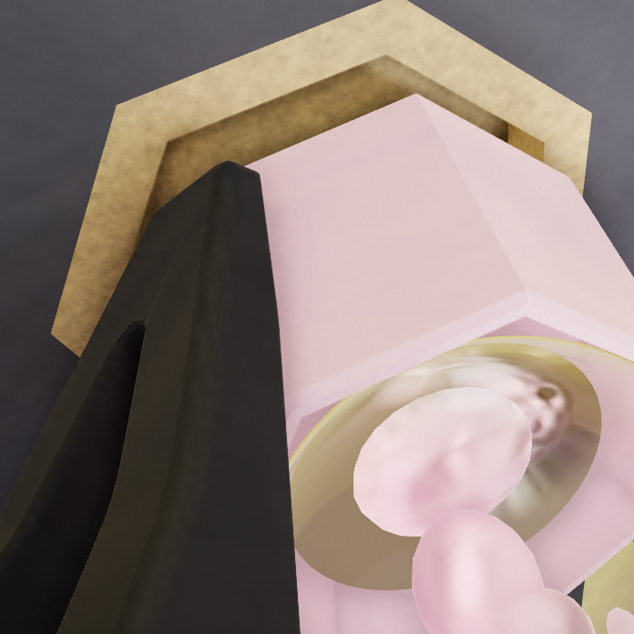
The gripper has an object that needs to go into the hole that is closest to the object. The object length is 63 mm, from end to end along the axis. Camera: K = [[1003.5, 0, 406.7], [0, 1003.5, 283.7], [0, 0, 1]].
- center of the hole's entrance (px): (345, 267)
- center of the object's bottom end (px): (373, 301)
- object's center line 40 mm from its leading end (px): (524, 587)
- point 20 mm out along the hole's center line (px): (398, 391)
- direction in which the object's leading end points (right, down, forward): [-0.33, -0.57, 0.76]
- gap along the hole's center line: 4 mm
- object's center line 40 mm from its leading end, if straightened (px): (512, 607)
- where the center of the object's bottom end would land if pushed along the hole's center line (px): (362, 276)
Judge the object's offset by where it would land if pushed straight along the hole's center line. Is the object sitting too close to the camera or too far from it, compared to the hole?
Too far
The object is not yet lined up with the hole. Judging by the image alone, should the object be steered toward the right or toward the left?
Toward the left
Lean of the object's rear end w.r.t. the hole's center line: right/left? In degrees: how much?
right, 2°
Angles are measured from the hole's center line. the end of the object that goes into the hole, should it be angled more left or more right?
right
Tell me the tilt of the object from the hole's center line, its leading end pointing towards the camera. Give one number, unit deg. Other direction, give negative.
-3
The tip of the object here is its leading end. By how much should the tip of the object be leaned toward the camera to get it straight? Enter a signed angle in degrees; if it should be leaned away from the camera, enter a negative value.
3°
